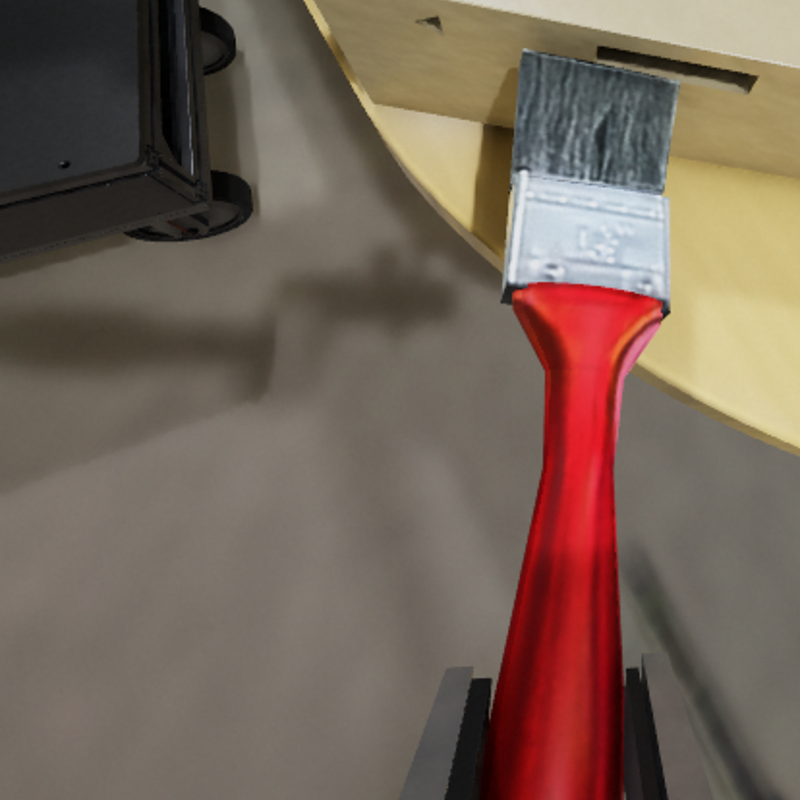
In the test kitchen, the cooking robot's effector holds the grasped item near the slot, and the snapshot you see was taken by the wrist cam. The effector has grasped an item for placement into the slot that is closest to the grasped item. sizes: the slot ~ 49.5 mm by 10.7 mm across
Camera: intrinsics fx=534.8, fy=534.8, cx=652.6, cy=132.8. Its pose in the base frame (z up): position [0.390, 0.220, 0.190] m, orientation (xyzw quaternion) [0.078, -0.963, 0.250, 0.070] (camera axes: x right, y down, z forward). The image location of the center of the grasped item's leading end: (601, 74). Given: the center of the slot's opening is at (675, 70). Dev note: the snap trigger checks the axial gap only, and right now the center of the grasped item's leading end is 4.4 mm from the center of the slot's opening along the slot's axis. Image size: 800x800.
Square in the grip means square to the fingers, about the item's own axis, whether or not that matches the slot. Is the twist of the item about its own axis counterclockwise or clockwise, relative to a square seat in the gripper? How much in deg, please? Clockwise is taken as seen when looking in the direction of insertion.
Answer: clockwise, 9°

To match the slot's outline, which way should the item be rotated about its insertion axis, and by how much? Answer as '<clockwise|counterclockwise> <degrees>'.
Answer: counterclockwise 9

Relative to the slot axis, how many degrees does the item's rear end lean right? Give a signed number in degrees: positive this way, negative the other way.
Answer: +7

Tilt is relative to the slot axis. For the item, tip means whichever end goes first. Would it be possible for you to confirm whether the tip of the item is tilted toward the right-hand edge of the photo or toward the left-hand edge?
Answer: It is tilted toward the left-hand edge.

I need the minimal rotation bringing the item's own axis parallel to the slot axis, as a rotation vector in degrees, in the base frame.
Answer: [-9, 0, -6]

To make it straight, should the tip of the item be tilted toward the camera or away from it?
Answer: The tip should be tilted 8° toward the camera.

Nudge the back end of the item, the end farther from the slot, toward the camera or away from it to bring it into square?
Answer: Away from it

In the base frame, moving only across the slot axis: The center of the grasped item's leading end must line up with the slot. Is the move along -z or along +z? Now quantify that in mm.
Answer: +z, 3.4 mm

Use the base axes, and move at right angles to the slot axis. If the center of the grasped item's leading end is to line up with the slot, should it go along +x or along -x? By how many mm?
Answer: -x, 21.8 mm

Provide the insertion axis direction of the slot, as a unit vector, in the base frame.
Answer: [0.00, -1.00, 0.00]

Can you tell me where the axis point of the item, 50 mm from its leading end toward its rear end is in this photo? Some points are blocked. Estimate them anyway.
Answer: (593, 223)

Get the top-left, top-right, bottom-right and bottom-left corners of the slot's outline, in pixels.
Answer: (596, 44), (759, 75), (748, 94), (593, 65)

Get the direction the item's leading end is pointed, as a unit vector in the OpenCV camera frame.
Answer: [-0.02, -0.80, 0.60]

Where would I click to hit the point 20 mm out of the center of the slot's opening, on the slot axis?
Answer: (668, 126)

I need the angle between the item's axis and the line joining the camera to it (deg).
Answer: 47°

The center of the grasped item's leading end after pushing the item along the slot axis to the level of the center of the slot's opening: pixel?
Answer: (603, 63)
